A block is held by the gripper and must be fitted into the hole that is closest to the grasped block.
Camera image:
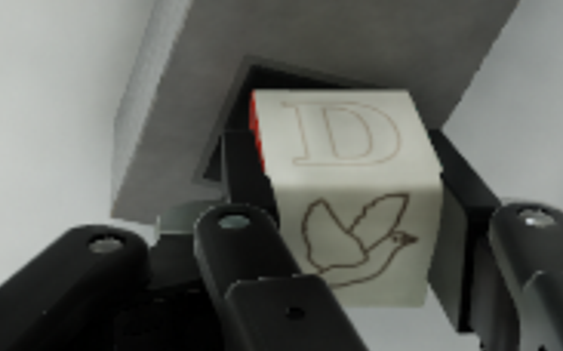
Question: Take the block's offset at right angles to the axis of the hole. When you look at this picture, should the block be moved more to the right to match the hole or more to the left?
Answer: left
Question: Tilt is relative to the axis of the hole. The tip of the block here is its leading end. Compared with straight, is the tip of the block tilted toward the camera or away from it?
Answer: The tip is tilted 4° away from the camera.
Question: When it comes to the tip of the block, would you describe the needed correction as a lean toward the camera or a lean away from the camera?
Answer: Toward
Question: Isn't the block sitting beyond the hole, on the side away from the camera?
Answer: Yes
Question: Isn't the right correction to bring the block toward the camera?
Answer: Yes
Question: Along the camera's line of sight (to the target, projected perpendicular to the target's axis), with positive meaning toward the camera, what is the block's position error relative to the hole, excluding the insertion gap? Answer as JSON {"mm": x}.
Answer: {"mm": -2}
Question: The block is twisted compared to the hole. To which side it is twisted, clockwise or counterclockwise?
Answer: Counterclockwise
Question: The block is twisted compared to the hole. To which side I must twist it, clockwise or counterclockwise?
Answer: Clockwise
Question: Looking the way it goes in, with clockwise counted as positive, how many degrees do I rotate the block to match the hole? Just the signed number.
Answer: +17
